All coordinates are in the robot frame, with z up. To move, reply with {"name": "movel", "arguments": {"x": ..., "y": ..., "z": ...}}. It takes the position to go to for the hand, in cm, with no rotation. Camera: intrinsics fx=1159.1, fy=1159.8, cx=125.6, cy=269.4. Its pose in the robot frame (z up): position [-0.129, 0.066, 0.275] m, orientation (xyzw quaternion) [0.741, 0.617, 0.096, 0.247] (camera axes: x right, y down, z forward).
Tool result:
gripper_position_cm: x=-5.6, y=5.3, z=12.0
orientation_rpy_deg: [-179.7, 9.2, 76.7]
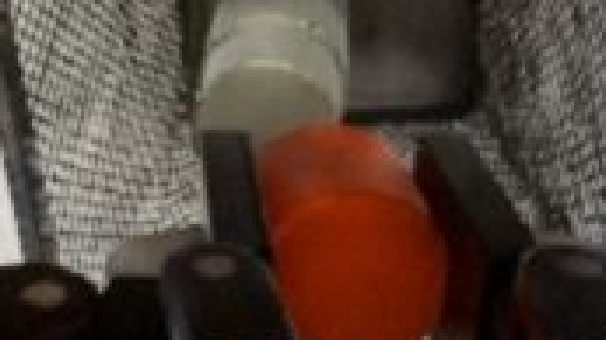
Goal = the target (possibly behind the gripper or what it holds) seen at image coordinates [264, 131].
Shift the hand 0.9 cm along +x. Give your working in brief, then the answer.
Now at x=-5.6, y=5.3, z=12.0
Move by x=0.9, y=0.0, z=0.0
x: -5.6 + 0.9 = -4.7
y: 5.3 + 0.0 = 5.3
z: 12.0 + 0.0 = 12.0
So: {"name": "movel", "arguments": {"x": -4.7, "y": 5.3, "z": 12.0}}

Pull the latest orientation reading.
[-179.7, 9.2, 76.7]
